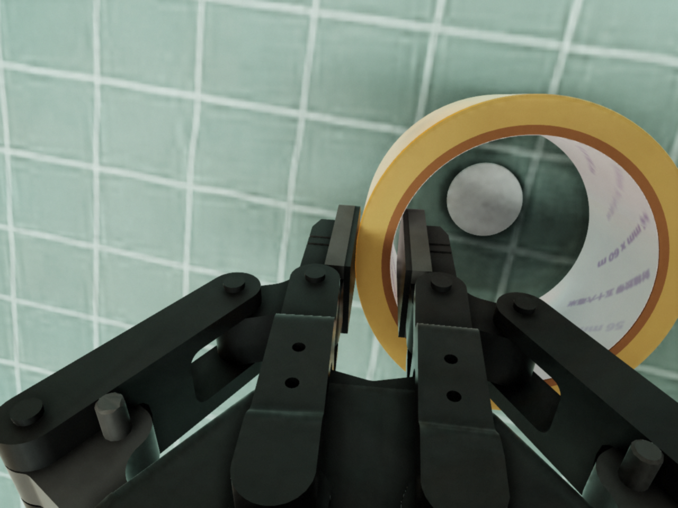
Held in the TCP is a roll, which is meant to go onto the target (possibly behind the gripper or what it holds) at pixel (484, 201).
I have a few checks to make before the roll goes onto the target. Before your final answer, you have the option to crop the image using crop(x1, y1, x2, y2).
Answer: crop(288, 10, 678, 400)
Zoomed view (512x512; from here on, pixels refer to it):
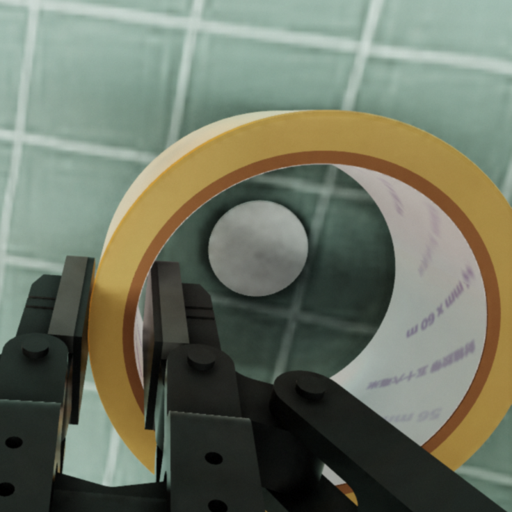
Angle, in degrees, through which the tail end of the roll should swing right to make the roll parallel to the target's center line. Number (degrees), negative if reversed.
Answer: -6
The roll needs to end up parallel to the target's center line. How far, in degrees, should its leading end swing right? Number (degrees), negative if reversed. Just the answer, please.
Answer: 6
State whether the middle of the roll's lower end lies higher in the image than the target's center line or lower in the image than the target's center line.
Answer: lower
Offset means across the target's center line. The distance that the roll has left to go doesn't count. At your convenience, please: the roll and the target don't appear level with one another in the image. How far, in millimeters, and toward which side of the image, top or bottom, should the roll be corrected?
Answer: Toward the top, 7.8 mm
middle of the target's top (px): (258, 250)
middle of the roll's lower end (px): (262, 280)
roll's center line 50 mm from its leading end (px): (301, 332)
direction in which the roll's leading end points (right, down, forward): [0.10, -0.29, 0.95]
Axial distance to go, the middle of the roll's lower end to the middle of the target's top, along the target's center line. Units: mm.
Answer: Unclear when looking along the axis: roughly 0 to 15 mm. A side view would settle it.
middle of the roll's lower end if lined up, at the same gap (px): (259, 253)
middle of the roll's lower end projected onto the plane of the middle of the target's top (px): (261, 276)
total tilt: 6°
